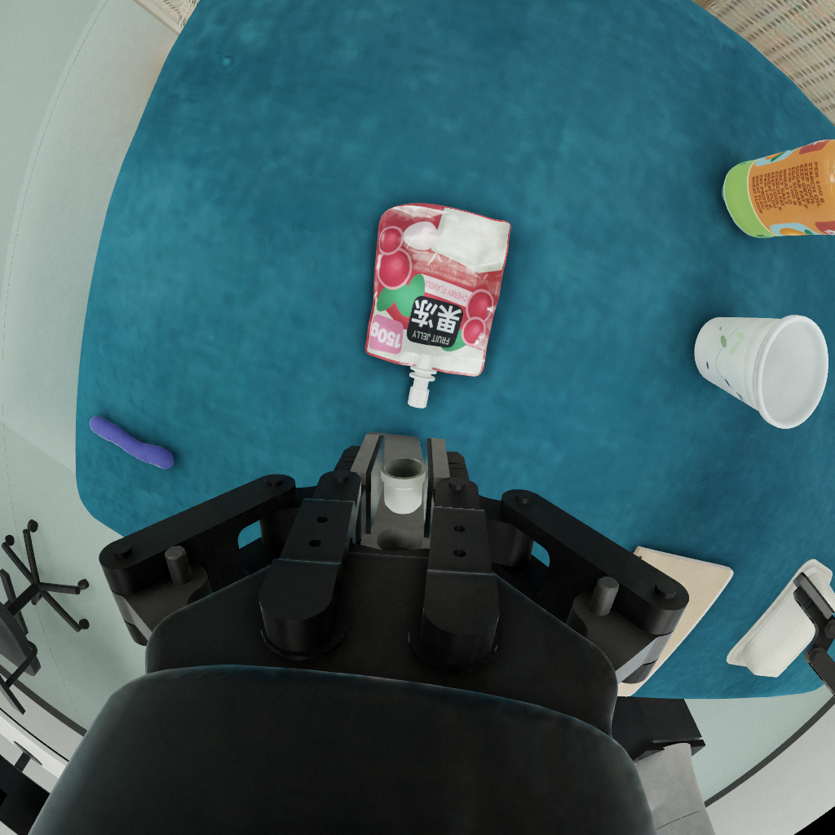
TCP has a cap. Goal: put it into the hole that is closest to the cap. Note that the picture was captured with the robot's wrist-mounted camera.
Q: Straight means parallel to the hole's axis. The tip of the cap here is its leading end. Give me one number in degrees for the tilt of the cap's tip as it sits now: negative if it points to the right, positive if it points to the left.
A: -6°

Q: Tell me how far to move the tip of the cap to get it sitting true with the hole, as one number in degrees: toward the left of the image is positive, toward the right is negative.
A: 6°

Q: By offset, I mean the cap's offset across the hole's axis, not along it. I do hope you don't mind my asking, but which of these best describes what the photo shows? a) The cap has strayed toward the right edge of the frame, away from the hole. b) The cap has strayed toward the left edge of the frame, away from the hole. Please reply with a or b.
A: b

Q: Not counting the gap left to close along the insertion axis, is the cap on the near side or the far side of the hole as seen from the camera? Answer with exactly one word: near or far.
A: near

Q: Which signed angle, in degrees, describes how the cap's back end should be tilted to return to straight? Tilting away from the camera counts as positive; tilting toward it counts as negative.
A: +4°

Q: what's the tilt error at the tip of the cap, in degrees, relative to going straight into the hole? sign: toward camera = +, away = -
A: -4°
